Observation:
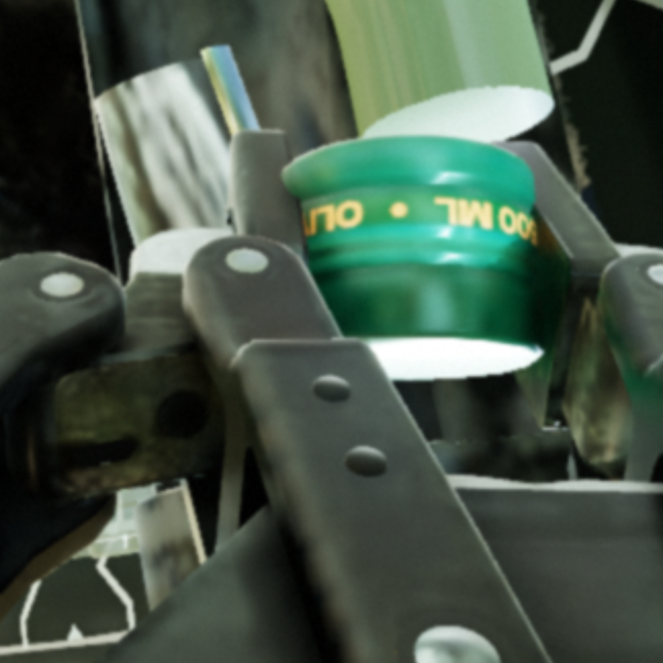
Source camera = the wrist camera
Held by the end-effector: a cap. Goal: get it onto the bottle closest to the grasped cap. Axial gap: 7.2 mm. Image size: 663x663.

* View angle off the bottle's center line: 72 degrees
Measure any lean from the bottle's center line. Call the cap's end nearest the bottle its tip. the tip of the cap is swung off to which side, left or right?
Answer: right
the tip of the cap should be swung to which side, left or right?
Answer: left
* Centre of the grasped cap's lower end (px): (403, 173)
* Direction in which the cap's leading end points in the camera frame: [0.03, -0.94, 0.35]
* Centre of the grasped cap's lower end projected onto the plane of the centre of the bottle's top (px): (391, 119)
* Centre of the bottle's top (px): (455, 125)
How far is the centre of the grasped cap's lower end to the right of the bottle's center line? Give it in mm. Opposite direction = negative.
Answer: -7.8
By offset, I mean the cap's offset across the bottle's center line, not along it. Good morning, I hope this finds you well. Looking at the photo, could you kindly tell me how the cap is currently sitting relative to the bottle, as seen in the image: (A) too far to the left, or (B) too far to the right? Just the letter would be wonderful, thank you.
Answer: A
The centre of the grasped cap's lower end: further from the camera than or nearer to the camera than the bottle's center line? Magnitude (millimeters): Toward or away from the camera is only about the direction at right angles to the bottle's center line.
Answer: 8.0 mm nearer
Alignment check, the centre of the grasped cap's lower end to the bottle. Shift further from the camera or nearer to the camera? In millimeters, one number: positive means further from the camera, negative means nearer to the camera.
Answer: 8.0
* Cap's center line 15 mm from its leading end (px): (407, 292)
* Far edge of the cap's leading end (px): (413, 208)
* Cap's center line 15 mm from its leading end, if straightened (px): (428, 290)
